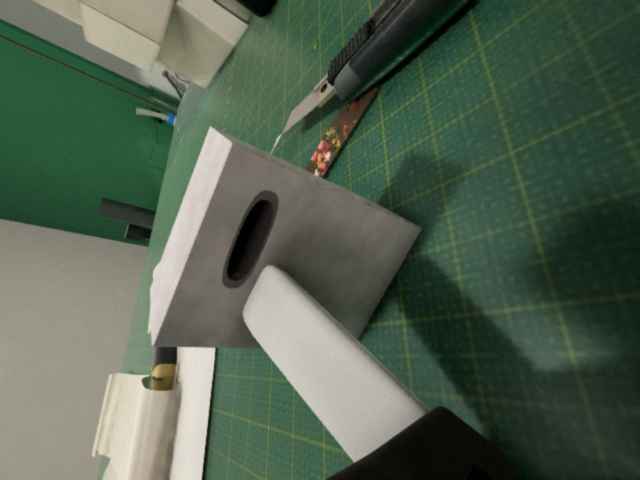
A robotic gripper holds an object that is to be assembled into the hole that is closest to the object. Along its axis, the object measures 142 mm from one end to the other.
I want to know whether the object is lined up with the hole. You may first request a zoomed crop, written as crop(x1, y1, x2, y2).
crop(110, 60, 500, 450)
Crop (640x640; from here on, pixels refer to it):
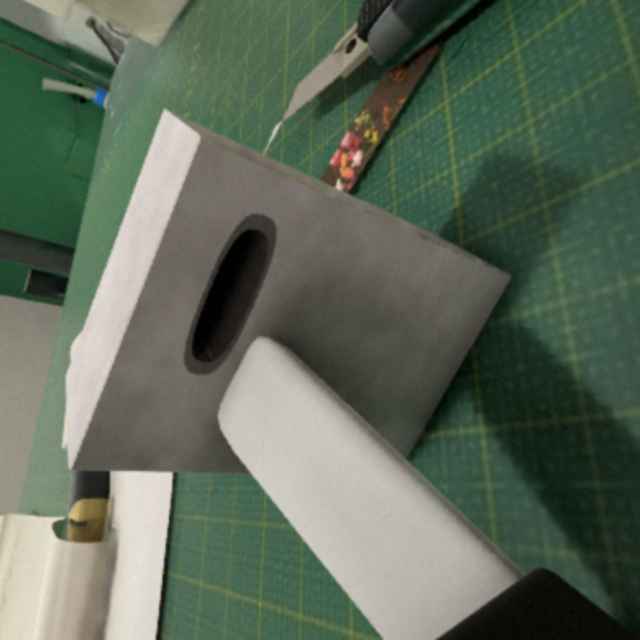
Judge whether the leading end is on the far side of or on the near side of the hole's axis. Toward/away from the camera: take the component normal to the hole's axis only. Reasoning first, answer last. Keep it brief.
Leading end at [236, 374], hole at [229, 298]
Gap along the axis ≈ 0.8 mm
Pushed straight in, it lands at [235, 372]
Its miss has a component of 67.1 px to the far side
Scale that way ≈ 4.42 px/mm
Offset = 67.1 / 4.42 = 15.2 mm
Answer: far side
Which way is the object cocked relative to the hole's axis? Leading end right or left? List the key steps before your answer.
Leading end at [236, 374]
50 mm back along its center line: [436, 593]
If it were straight, that would be at [363, 618]
The difference has a component of 78.3 px right
At about 8.03 px/mm, that's 78.3 / 8.03 = 9.8 mm
Its back end leans asin(9.8 / 50) = 11° that way, so its leading end points left
Answer: left
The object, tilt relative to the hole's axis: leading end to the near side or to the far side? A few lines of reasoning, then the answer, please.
If it were straight, the object would be seen about 39° from end-on
It's seen about 58° from end-on
Its back end leans 58 - 39 = 19° to the far side, so its leading end points to the near side
Answer: near side
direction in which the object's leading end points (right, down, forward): [-0.68, -0.55, 0.48]
